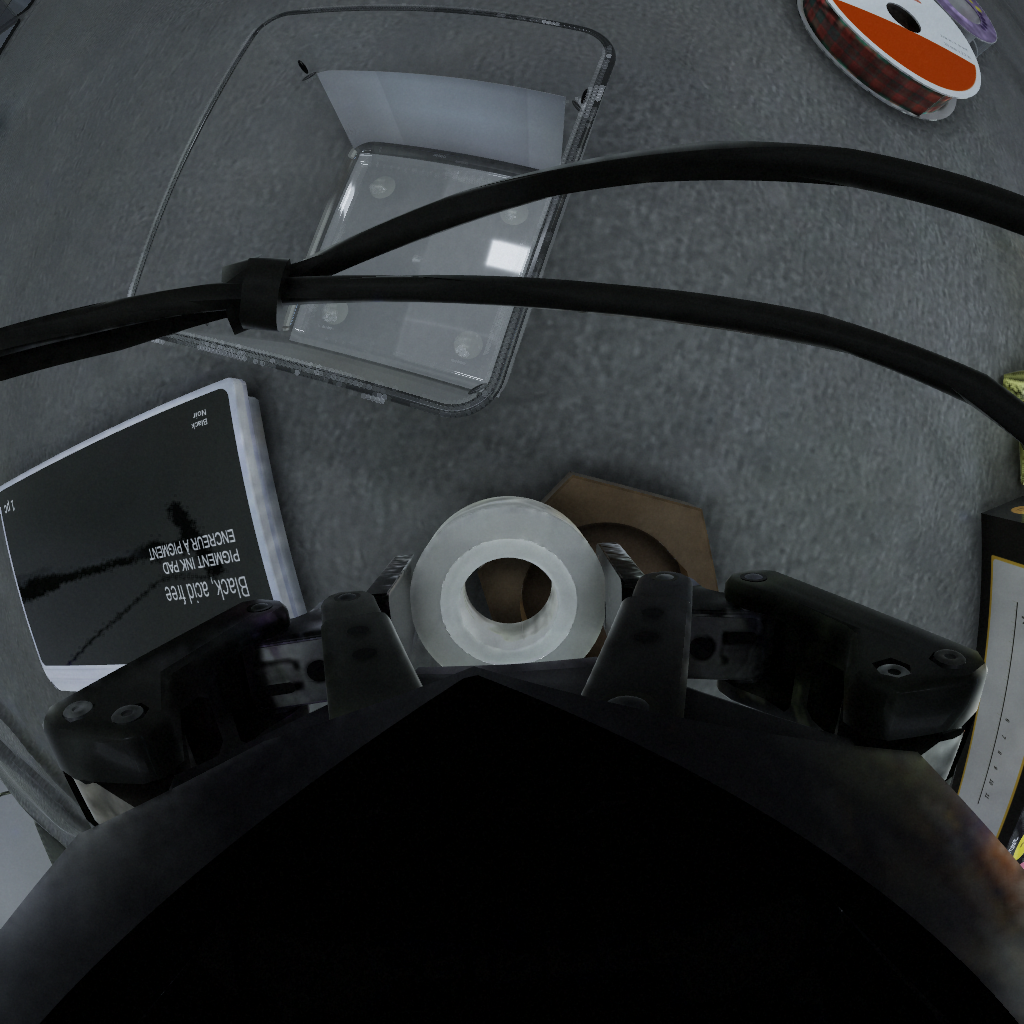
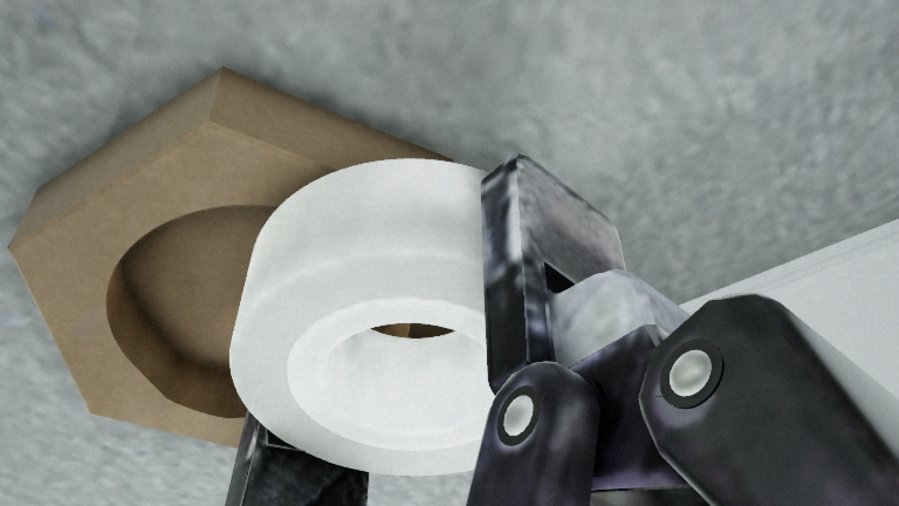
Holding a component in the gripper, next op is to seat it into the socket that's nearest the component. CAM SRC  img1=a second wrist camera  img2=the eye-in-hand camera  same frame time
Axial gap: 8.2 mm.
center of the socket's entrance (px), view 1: (606, 604)
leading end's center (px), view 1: (511, 582)
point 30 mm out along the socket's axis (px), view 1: (618, 640)
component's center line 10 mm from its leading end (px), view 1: (512, 593)
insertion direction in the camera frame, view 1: [0.07, -0.14, 0.99]
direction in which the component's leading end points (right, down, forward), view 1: [-0.01, -0.16, 0.99]
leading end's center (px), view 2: (411, 289)
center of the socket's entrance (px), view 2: (259, 325)
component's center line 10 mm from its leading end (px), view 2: (408, 335)
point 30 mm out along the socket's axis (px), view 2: (240, 464)
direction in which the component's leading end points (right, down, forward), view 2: [0.00, -0.69, 0.72]
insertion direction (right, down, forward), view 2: [-0.08, -0.65, 0.75]
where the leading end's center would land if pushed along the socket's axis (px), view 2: (409, 257)
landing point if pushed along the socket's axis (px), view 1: (513, 575)
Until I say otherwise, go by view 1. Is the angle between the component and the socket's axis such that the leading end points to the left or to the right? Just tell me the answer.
left
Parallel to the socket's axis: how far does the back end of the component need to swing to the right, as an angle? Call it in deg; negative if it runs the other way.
-5
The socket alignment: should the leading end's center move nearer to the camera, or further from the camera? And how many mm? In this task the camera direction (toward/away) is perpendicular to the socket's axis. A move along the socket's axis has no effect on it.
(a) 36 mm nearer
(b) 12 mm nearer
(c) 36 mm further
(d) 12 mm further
d
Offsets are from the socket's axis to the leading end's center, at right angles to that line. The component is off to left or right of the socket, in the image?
Left
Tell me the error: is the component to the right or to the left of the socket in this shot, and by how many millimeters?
To the left, 29 millimeters
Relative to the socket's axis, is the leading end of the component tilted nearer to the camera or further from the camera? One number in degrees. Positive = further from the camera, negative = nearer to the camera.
-1
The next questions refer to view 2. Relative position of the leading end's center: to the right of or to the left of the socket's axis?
right
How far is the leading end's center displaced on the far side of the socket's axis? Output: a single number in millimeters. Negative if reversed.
-18
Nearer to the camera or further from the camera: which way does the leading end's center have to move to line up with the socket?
further
